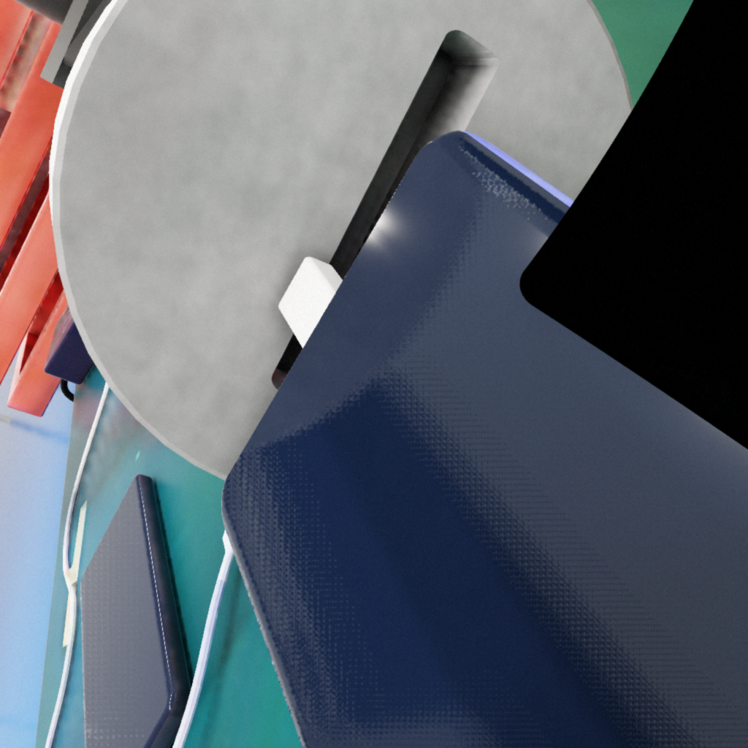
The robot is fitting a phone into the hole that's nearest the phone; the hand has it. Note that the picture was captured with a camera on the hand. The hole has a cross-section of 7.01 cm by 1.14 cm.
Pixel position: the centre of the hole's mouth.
(382, 224)

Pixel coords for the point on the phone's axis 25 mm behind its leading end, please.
(355, 361)

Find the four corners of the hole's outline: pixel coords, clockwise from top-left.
(451, 23), (502, 59), (320, 407), (266, 386)

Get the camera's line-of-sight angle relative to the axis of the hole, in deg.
24°

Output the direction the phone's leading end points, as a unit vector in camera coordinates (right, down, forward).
[-0.37, -0.54, 0.75]

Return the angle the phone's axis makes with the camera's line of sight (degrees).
33°

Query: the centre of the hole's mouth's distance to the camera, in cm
15.2 cm

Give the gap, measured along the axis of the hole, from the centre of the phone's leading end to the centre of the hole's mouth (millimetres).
1.5 mm

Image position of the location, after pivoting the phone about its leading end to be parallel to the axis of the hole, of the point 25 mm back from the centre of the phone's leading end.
(351, 324)

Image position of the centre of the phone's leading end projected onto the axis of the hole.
(385, 226)

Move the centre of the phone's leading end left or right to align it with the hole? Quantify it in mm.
right, 15.2 mm

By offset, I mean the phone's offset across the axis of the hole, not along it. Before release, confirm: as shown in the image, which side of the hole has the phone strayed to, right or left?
Left

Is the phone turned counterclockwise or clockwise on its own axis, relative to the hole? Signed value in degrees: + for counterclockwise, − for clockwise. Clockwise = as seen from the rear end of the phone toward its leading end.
+2

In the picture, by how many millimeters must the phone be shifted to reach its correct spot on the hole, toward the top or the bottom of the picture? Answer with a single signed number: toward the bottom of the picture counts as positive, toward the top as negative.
-9.3 mm

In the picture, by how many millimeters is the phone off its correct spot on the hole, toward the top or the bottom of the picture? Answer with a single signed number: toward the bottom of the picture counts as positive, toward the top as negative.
+9.3 mm

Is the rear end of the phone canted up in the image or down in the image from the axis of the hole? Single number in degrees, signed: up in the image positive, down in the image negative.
-14

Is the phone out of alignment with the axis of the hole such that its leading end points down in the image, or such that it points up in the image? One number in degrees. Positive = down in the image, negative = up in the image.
-14
